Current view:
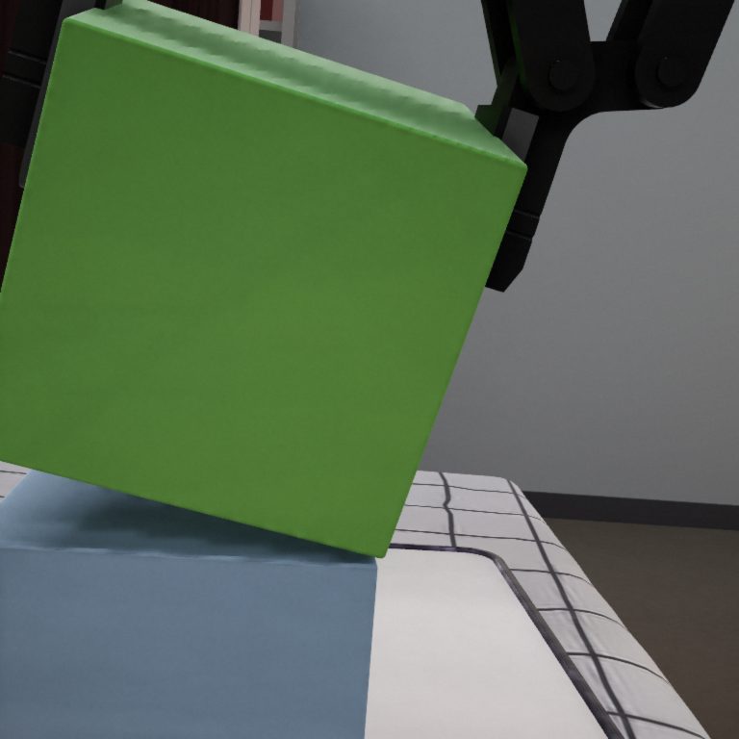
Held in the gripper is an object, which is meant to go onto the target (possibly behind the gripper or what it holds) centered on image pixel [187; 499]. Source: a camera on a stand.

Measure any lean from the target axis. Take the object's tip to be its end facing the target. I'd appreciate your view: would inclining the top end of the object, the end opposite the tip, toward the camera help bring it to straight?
No
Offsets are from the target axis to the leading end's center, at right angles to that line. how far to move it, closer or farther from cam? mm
farther, 3 mm
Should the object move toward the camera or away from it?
away
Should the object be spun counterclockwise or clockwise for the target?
Clockwise
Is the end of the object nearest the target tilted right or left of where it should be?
left
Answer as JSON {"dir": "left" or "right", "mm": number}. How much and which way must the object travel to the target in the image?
{"dir": "left", "mm": 1}
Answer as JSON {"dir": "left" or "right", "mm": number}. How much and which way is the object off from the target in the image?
{"dir": "right", "mm": 1}
